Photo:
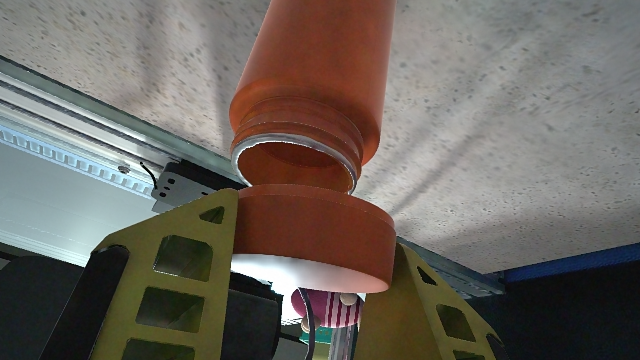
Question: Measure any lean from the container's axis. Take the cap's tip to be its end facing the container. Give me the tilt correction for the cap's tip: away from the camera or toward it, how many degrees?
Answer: Away from the camera, 7°

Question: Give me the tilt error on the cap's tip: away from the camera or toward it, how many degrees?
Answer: Toward the camera, 7°

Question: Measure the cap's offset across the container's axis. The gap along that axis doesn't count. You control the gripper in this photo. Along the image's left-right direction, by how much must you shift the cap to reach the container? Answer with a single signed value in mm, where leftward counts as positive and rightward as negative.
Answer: +8.7 mm

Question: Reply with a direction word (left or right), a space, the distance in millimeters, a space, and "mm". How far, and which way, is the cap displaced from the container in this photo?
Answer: right 8.7 mm

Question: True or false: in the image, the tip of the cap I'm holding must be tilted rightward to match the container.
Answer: True

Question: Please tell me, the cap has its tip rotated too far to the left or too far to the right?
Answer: Too far to the left.
